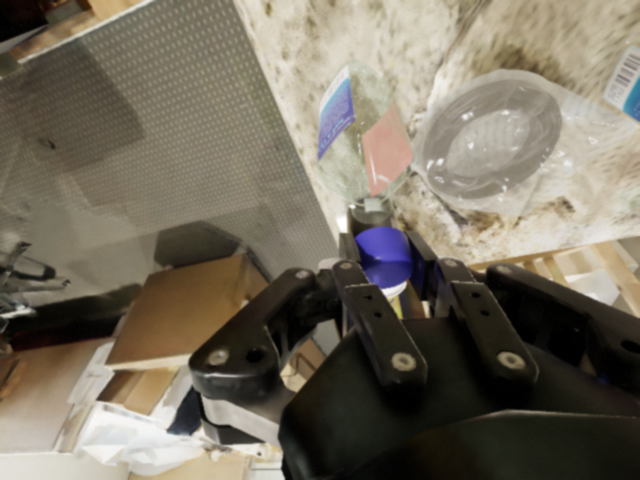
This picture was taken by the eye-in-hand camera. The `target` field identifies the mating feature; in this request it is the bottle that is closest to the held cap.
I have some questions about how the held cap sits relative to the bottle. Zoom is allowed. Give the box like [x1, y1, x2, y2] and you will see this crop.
[310, 160, 460, 310]
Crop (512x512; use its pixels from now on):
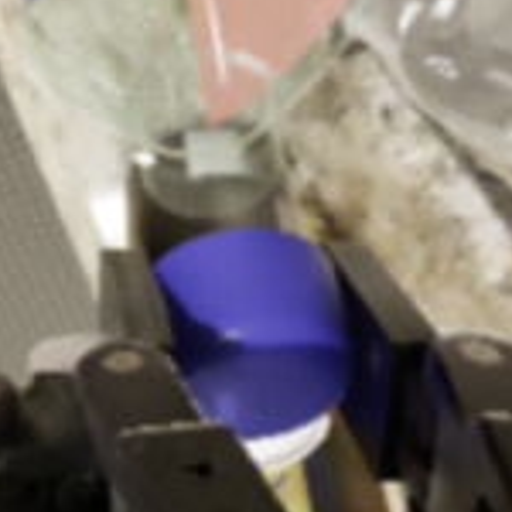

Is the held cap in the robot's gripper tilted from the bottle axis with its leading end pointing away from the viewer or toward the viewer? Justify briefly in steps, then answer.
If it were straight, the held cap would be seen about 49° from end-on
It's seen about 52° from end-on
Its tail end leans 52 - 49 = 3° away from the viewer, so its leading end points toward the viewer
=> Toward

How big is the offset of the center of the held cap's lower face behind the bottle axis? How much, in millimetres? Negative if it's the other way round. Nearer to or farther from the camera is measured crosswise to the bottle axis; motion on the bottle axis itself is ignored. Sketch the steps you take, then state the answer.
Leading end at (234, 292), bottle at (212, 168)
Gap along the axis ≈ 32.3 mm
Pushed straight on, it lands at (214, 159)
Its miss has a component of 8.7 px toward the viewer
Scale that way ≈ 4.14 px/mm
Offset = 8.7 / 4.14 = 2.1 mm
=> -2.1
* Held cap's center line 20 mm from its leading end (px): (254, 398)
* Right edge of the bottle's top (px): (284, 156)
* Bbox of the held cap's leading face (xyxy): [136, 226, 333, 349]
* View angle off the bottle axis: 42 degrees
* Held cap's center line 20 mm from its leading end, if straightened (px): (250, 394)
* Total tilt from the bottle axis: 4 degrees
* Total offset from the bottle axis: 2.2 mm
